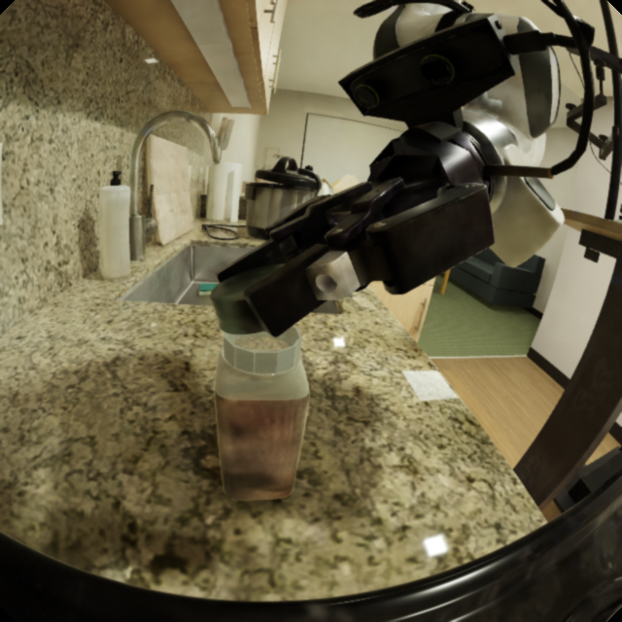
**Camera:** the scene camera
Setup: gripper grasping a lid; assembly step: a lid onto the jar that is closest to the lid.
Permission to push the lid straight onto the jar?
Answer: No. Tilt the lid's tail end 19 degrees to the right, pivoting on its lower end. Then guide it straight on.

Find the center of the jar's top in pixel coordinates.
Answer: (262, 332)

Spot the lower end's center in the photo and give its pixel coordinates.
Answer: (264, 311)

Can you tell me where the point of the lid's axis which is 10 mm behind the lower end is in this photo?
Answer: (258, 291)

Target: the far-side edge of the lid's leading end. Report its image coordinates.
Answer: (265, 295)

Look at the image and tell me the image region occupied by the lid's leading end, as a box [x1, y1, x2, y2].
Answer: [219, 292, 310, 334]

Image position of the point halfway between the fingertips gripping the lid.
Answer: (236, 305)

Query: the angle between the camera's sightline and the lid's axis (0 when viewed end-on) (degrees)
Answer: 69

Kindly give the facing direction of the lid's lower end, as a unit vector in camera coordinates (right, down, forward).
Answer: [0.21, 0.89, 0.40]

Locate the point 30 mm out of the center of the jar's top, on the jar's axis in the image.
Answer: (266, 273)

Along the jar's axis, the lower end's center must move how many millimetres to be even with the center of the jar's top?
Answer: 12 mm

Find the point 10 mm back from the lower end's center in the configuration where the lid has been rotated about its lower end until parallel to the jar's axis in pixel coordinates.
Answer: (265, 291)

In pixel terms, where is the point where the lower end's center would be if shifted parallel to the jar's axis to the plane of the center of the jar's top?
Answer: (262, 332)
